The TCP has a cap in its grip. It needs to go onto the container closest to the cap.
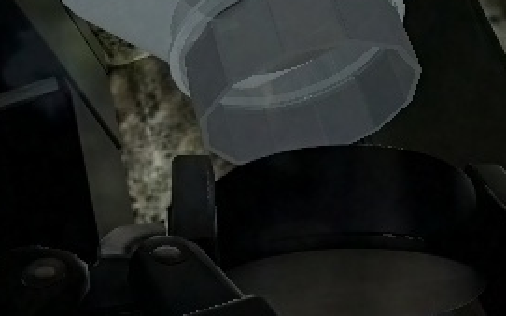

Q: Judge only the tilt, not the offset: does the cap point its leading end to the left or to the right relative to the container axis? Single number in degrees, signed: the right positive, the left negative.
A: 14
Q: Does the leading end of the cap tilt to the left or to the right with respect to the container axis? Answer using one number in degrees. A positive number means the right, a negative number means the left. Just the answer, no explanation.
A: 14
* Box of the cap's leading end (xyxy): [205, 143, 474, 247]
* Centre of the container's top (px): (310, 110)
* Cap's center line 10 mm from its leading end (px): (340, 249)
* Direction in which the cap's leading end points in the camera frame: [0.02, -0.89, 0.46]
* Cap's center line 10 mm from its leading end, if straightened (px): (352, 247)
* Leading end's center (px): (337, 203)
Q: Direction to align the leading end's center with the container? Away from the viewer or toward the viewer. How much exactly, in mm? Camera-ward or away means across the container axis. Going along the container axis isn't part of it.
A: 3.0 mm toward
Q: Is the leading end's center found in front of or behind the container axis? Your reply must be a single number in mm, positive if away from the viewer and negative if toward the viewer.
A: 3.0
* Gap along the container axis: 21.1 mm
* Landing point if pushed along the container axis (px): (308, 117)
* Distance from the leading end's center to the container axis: 3.1 mm
